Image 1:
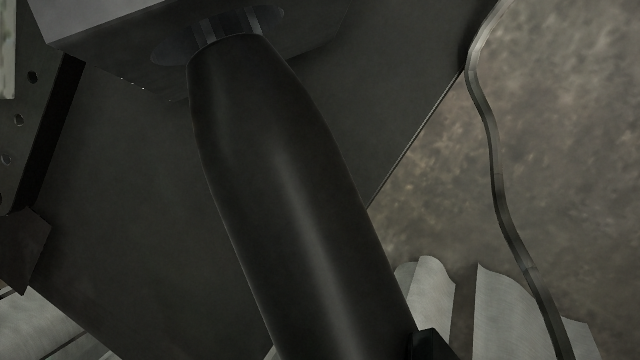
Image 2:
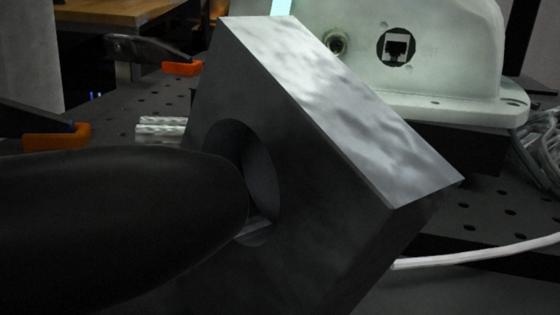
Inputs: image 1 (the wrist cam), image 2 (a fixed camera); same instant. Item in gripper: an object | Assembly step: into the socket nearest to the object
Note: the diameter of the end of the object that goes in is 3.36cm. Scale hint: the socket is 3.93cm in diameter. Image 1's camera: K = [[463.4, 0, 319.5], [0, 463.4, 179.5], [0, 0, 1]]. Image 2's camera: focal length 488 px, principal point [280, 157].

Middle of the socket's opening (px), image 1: [219, 37]
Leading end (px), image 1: [225, 51]
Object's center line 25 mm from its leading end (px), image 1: [258, 130]
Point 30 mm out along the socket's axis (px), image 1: [259, 137]
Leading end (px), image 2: [224, 196]
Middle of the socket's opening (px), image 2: [236, 183]
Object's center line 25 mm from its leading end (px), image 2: [151, 213]
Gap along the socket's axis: 0.0030 m
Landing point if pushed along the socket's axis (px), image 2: [232, 194]
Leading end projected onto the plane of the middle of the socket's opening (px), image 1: [221, 41]
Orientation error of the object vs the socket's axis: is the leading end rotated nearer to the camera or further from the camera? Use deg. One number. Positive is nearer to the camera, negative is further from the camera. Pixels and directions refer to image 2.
-7
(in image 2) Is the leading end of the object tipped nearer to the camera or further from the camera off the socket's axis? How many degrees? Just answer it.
7° further
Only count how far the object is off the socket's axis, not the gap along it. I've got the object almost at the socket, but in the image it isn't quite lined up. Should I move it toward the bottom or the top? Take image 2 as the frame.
top
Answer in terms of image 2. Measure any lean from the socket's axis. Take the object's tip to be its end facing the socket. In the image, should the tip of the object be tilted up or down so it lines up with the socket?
up
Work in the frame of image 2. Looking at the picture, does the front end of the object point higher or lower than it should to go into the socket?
lower
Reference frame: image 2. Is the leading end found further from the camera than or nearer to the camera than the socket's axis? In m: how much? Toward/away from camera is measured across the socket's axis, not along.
0.0040 m further
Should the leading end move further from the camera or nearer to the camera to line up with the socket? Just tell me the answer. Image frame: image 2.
Nearer
